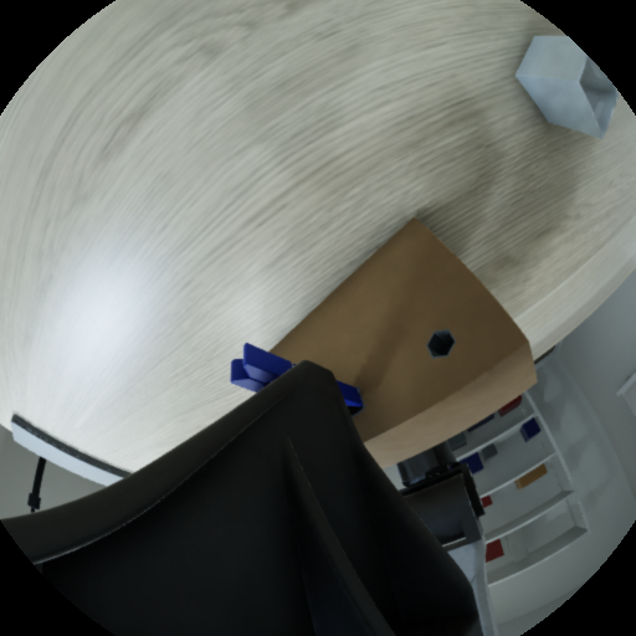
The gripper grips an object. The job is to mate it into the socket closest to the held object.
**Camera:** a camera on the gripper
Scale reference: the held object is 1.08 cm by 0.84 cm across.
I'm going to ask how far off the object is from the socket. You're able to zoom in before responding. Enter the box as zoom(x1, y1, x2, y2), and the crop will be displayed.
zoom(250, 320, 400, 470)
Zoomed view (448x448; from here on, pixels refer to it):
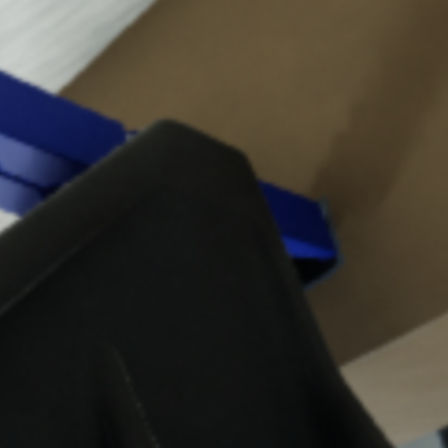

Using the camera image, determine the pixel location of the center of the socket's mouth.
(295, 253)

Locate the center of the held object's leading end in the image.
(298, 251)

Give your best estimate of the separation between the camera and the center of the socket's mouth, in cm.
9.8 cm

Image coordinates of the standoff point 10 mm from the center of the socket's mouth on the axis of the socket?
(238, 236)

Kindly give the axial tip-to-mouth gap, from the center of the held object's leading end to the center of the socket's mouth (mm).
1.9 mm

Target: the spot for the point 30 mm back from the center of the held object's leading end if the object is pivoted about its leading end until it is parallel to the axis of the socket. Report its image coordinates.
(94, 183)

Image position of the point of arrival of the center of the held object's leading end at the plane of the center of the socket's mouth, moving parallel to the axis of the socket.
(308, 254)

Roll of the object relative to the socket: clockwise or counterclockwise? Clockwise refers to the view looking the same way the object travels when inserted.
counterclockwise

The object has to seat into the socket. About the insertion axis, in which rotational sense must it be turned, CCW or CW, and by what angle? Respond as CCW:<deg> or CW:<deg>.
CW:7

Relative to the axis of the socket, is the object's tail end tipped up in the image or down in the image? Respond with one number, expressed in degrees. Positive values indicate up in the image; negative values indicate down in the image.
+1

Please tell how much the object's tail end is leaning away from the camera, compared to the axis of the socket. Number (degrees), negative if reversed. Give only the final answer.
0

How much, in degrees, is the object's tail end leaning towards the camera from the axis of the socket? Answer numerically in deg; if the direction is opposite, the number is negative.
0

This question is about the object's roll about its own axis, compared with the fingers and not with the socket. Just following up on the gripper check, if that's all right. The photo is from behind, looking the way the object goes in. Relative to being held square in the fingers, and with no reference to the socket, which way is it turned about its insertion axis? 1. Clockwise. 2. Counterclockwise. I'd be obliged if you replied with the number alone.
2

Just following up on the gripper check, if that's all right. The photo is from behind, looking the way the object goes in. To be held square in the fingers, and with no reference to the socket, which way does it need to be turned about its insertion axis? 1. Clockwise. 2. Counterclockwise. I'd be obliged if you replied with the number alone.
1
